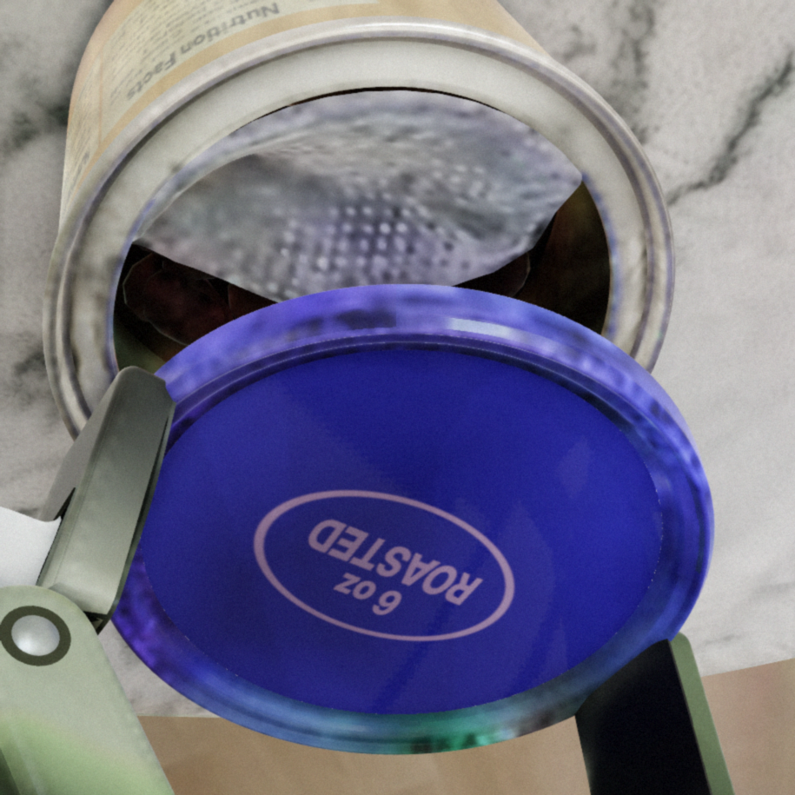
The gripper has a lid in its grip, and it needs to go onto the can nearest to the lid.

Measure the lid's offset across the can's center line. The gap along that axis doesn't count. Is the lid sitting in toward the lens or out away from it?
out

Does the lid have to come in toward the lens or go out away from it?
in

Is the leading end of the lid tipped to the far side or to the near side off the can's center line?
Far side

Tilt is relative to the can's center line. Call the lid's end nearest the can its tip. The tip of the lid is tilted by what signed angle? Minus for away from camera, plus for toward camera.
-3°

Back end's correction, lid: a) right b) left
a

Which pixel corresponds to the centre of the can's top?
(381, 350)

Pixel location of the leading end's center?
(404, 542)

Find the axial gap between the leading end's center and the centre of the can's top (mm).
10.8 mm

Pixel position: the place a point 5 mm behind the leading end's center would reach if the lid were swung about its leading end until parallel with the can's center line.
(412, 567)

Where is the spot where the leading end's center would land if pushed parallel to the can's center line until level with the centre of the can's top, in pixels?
(389, 493)

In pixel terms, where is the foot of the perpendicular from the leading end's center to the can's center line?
(398, 397)
